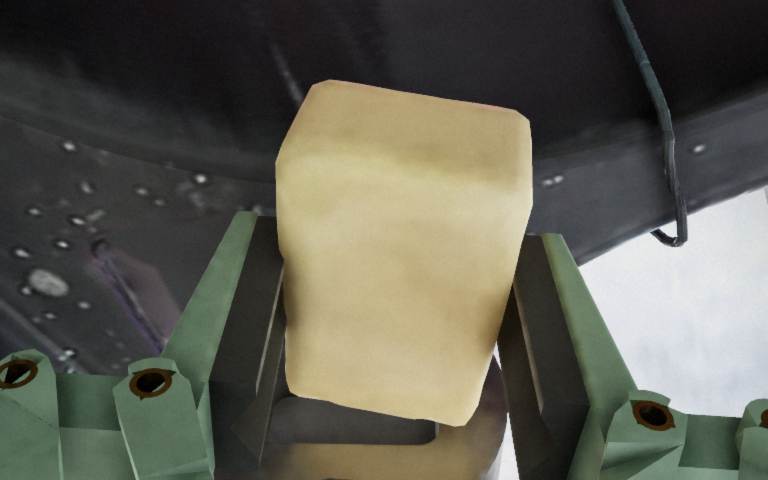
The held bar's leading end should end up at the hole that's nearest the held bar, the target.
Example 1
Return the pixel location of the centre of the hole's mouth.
(347, 391)
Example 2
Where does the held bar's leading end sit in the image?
(385, 371)
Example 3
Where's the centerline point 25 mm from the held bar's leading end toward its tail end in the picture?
(394, 301)
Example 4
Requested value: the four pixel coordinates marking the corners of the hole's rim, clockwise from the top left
(266, 344), (437, 346), (440, 445), (246, 442)
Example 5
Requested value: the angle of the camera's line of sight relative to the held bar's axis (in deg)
39°
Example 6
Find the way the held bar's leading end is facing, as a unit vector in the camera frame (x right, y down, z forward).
[-0.08, 0.75, 0.66]
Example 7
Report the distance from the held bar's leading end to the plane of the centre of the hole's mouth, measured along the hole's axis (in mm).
8.9 mm
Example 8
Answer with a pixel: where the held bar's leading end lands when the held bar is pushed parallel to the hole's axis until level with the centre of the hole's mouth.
(386, 393)
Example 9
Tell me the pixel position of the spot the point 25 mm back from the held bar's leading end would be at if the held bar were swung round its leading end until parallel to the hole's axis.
(383, 300)
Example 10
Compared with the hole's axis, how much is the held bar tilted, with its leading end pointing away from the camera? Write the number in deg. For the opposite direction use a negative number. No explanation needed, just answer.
1
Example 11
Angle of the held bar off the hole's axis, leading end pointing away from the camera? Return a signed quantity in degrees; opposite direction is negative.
1
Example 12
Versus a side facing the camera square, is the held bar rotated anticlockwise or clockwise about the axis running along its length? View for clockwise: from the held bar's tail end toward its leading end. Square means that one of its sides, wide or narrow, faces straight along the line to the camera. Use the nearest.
Clockwise
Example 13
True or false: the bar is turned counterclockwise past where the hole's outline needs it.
False
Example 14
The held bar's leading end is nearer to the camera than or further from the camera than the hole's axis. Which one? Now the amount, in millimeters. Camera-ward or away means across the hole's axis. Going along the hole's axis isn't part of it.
Nearer, 1.4 mm
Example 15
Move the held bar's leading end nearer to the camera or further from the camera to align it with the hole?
Further
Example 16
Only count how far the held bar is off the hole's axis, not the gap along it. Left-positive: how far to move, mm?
10.0 mm
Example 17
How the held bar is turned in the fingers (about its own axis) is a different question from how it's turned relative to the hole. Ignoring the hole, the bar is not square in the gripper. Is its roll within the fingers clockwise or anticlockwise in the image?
Clockwise
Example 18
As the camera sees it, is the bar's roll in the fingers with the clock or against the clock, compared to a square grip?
with the clock
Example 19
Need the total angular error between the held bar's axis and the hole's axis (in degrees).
6°
